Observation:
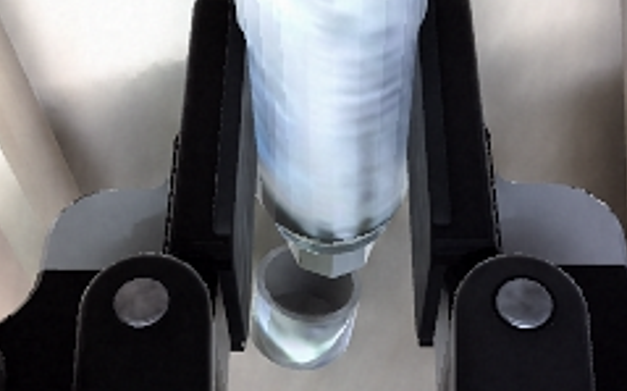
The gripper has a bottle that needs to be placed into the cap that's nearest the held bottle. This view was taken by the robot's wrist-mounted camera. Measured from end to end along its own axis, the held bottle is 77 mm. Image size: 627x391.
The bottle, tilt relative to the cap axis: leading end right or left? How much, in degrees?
Right, 6.7°

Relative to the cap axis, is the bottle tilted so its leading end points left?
No

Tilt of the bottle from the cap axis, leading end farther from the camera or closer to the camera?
Farther

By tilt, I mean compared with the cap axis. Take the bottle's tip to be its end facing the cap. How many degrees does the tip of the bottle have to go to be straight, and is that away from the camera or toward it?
12.5°, toward the camera

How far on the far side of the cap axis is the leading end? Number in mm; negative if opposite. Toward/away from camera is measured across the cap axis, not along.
-3.0

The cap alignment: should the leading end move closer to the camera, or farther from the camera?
Farther

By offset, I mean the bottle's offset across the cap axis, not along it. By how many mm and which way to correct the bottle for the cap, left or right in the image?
2.1 mm left

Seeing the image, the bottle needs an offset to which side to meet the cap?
The left

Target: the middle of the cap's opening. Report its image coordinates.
x=308, y=281

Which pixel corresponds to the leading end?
x=331, y=240

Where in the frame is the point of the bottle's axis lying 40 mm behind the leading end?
x=330, y=60

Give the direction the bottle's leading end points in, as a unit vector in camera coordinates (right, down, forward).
[0.02, 0.59, 0.81]

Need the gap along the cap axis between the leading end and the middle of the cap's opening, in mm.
13.4 mm

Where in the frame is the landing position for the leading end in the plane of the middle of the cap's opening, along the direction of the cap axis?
x=318, y=297

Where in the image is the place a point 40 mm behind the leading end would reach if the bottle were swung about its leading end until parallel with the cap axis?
x=377, y=21

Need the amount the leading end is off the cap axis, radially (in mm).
3.7 mm
